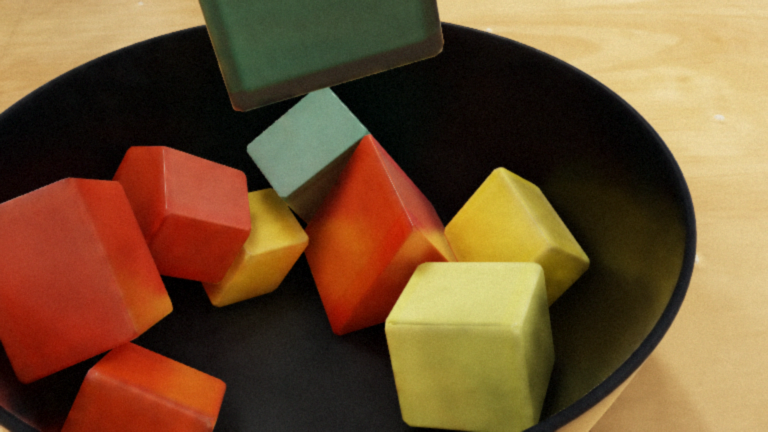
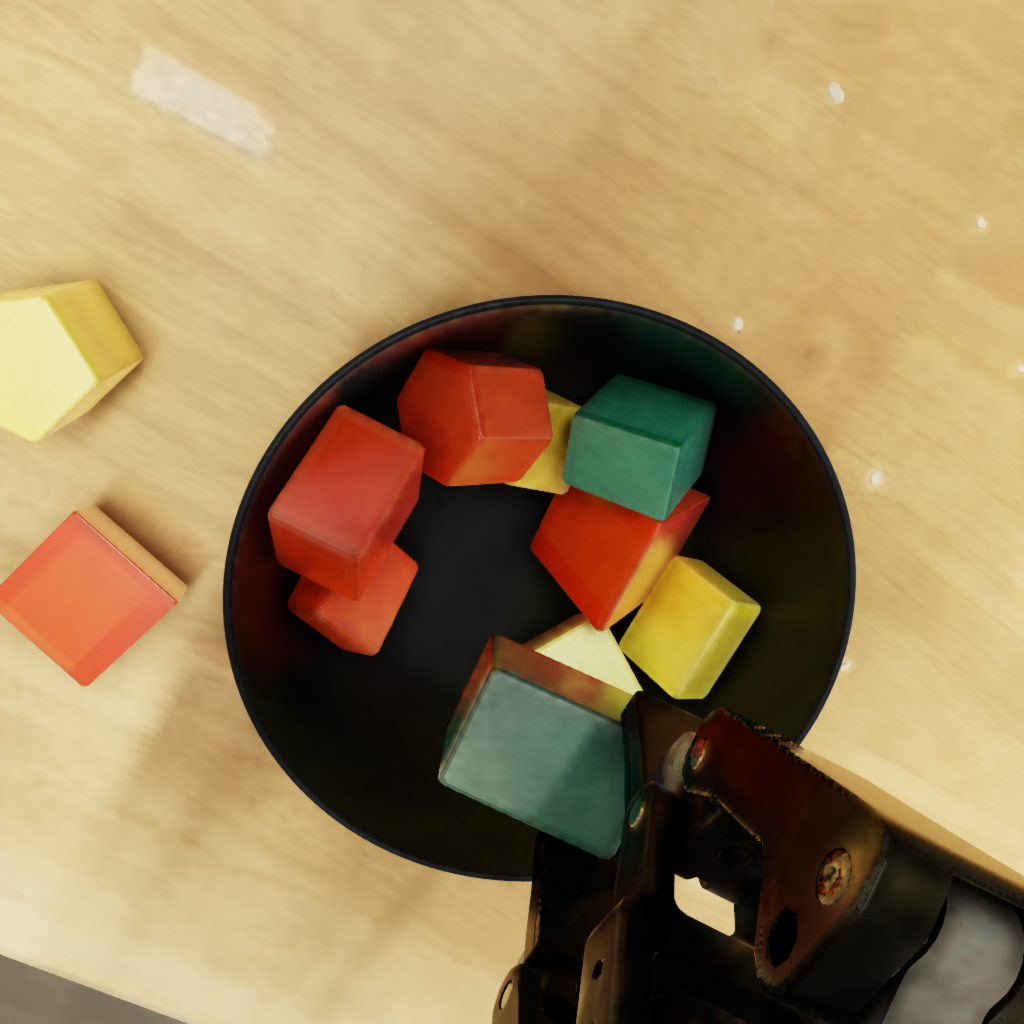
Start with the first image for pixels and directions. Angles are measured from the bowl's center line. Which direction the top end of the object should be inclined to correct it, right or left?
It should be inclined to the right.
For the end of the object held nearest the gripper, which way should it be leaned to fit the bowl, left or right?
right
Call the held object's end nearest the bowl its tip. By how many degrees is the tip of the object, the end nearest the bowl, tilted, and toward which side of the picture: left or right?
11° to the right
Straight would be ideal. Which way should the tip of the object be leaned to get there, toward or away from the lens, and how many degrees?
Away from the lens, 8°
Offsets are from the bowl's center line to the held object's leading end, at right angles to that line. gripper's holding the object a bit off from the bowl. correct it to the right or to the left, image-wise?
to the left
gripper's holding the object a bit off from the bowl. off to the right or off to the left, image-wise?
to the right
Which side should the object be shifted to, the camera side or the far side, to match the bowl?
The far side, 11 mm.
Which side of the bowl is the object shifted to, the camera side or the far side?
The camera side, 11 mm.
